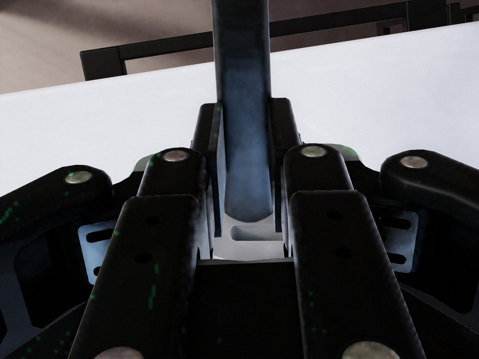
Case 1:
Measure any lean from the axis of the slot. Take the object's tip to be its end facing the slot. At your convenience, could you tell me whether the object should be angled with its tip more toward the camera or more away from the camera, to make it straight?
Toward
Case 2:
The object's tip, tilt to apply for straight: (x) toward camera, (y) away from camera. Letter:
x
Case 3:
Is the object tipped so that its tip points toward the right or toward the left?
Its tip points toward the right.
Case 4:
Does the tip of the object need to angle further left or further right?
Further left
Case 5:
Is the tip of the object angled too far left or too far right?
Too far right
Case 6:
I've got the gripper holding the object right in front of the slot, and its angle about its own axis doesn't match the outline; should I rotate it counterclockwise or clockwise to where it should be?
Rotate it 3° counterclockwise.
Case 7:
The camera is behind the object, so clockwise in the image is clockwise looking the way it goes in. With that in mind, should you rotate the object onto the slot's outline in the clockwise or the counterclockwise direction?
Rotate it in the counterclockwise direction.
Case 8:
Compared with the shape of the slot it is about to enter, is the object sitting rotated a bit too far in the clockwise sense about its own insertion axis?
Yes
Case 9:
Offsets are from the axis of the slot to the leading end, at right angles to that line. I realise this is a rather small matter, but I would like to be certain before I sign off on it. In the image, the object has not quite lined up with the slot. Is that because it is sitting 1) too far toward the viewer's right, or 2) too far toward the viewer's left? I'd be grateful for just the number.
2
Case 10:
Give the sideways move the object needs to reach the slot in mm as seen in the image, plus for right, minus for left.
+4.5 mm
